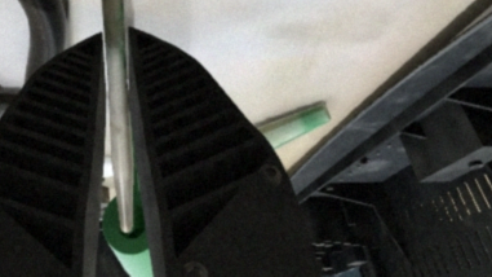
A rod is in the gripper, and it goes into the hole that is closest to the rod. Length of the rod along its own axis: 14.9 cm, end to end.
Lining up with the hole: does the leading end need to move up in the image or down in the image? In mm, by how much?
3.8 mm up
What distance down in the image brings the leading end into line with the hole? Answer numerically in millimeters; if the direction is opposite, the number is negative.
-3.8
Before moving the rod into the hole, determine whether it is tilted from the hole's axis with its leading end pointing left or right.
left
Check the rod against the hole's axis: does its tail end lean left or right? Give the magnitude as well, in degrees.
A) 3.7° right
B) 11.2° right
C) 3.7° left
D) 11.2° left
A
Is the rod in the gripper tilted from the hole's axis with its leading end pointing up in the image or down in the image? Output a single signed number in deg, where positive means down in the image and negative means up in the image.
14.6
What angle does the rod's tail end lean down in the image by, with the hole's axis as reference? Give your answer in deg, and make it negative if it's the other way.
-14.6
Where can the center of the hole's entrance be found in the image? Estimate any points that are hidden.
[131, 221]
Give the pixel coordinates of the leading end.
[126, 226]
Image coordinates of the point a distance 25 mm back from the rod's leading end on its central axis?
[124, 186]
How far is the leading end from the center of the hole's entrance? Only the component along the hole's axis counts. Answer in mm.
Can't tell exactly from nearly end-on: about 2 to 22 mm. A look from the side would settle it.
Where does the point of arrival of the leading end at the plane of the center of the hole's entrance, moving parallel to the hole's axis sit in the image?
[129, 232]
